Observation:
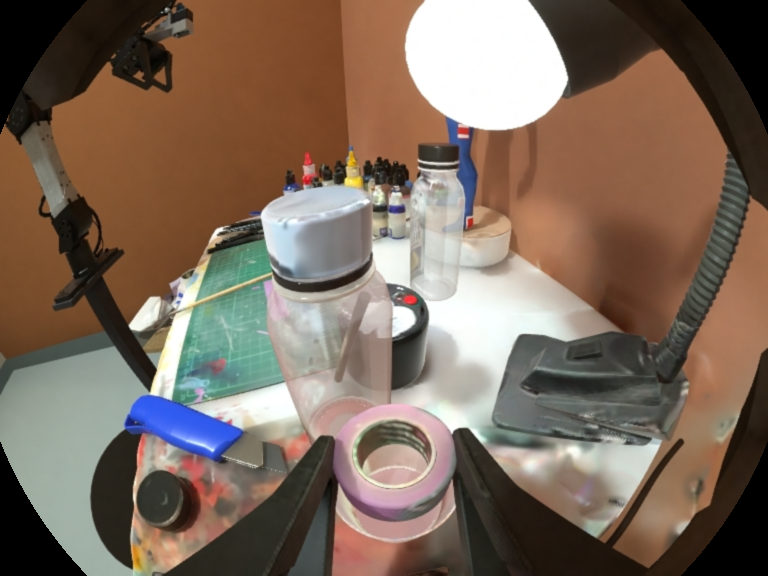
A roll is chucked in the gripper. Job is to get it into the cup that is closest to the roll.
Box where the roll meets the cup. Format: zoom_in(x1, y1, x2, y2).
zoom_in(270, 356, 490, 576)
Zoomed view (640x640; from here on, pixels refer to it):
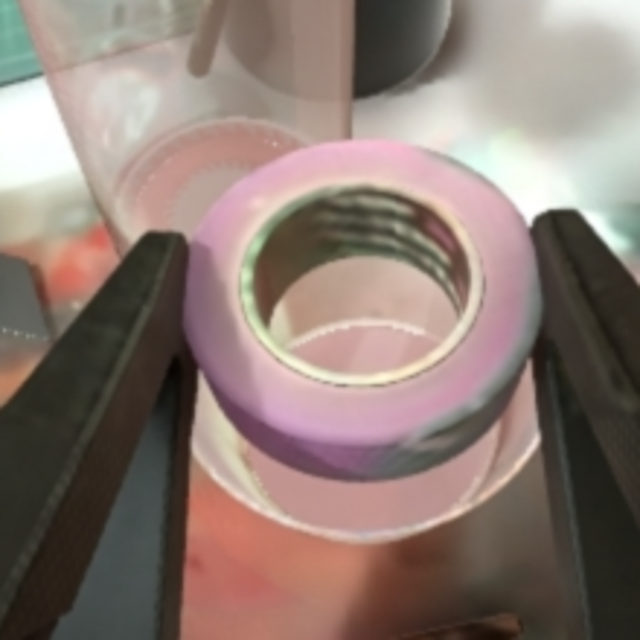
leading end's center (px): (364,334)
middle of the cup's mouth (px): (363,349)
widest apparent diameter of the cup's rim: 387 px
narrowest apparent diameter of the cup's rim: 338 px
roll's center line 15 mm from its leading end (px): (362,285)
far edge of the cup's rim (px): (357,188)
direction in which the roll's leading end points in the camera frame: [0.05, 0.87, 0.49]
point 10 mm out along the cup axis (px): (362,326)
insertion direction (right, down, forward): [0.04, 0.83, 0.56]
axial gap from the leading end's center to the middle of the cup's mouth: 5.6 mm
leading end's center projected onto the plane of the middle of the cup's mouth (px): (364,347)
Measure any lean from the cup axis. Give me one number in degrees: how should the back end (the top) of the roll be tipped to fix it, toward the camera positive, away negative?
+5°
